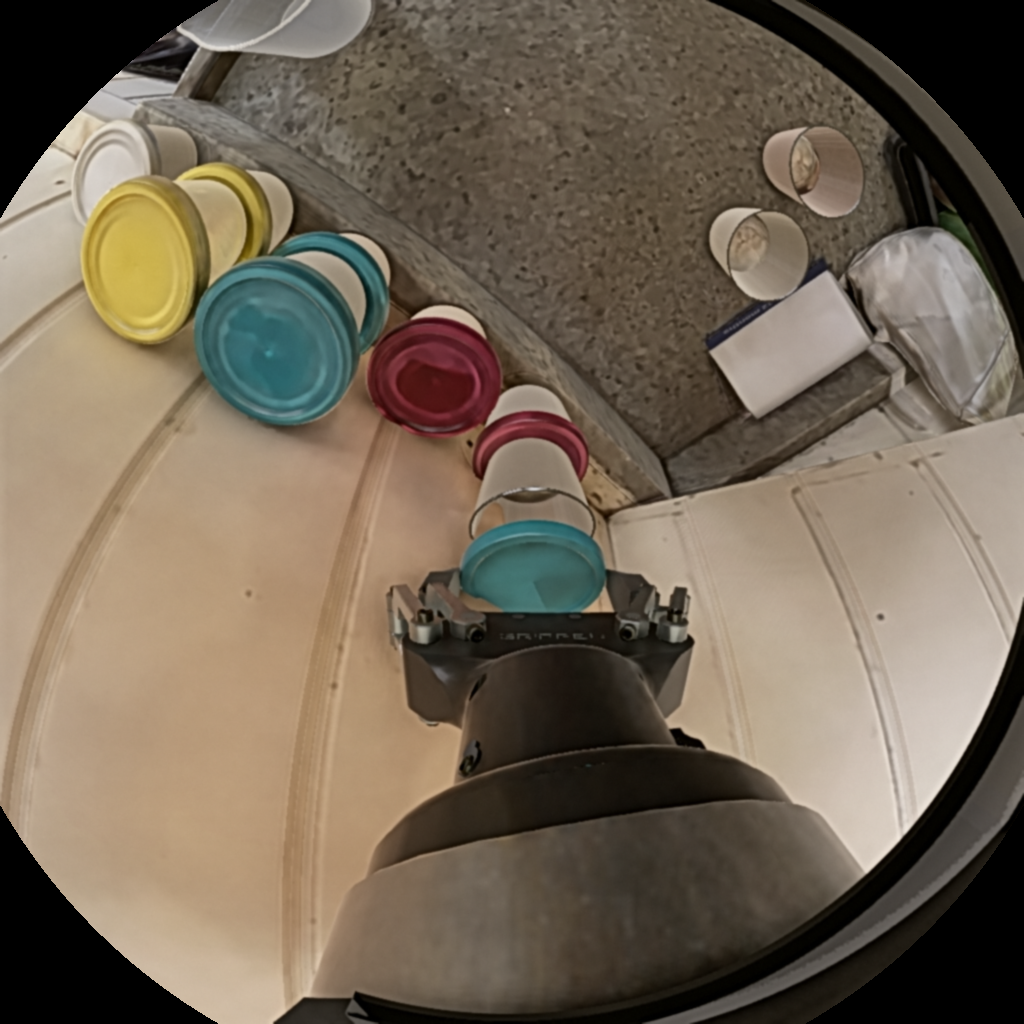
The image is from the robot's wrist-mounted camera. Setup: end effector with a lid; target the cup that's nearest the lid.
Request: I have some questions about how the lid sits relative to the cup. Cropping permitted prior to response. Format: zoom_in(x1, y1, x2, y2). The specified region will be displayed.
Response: zoom_in(420, 450, 630, 660)
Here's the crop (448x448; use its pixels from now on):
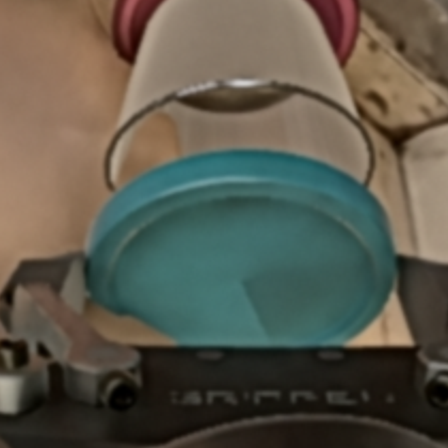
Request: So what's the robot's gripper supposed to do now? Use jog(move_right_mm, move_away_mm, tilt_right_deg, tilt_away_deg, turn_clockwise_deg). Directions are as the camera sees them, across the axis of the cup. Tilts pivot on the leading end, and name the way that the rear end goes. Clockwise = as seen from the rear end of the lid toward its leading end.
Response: jog(0.9, 0.7, 0, 8, 0)
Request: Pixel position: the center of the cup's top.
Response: (240,176)
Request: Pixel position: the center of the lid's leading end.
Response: (241,263)
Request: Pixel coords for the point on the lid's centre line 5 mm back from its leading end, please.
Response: (241,277)
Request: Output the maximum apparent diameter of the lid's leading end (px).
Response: 311 px
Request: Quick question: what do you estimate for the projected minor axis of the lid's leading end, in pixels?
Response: 200 px
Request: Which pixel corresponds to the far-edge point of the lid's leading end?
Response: (245,349)
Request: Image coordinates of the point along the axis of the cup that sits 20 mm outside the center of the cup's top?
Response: (243,236)
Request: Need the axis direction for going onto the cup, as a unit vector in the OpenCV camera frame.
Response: [-0.01, -0.76, 0.64]
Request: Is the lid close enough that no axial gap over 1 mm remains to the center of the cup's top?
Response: no
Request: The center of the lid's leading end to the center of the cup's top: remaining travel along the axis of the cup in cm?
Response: 2.9 cm
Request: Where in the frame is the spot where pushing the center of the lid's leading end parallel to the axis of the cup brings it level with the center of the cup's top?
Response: (237,175)
